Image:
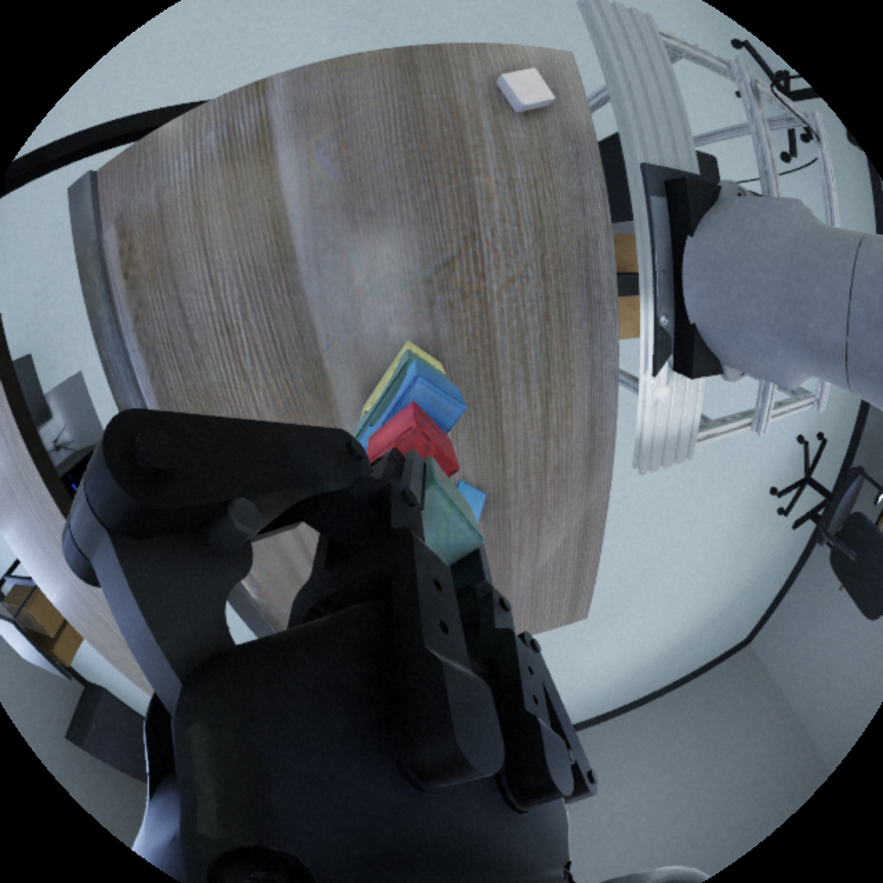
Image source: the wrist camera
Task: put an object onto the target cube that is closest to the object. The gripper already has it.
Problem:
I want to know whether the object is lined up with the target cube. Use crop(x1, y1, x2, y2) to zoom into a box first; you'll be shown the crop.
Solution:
crop(290, 390, 540, 640)
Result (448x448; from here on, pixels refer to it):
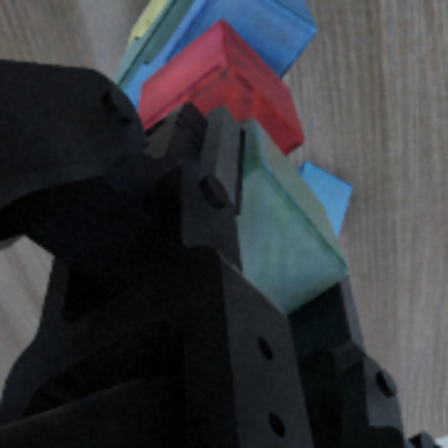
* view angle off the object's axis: 25°
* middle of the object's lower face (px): (235, 201)
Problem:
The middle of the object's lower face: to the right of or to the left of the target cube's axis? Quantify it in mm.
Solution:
right, 1.9 mm
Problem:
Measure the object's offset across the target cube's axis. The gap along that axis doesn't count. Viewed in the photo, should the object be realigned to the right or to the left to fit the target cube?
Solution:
Left
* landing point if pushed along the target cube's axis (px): (231, 170)
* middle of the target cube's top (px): (220, 141)
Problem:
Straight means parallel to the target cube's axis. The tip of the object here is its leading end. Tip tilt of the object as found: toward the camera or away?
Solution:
As found, the tip is tilted 11° away from the camera.
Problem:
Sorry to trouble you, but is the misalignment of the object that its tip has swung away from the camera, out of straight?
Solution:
Yes
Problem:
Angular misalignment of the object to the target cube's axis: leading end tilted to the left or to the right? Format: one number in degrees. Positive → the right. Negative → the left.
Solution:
0
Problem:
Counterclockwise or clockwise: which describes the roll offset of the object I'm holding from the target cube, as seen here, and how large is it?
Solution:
Clockwise, 5°.
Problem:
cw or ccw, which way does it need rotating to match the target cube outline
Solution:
ccw
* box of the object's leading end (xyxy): [140, 111, 327, 281]
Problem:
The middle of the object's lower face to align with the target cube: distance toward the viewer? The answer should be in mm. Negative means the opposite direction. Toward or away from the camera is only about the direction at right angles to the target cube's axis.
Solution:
8.3
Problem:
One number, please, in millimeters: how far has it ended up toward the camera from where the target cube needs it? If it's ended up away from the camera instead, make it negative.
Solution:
-8.3 mm
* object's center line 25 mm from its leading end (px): (242, 257)
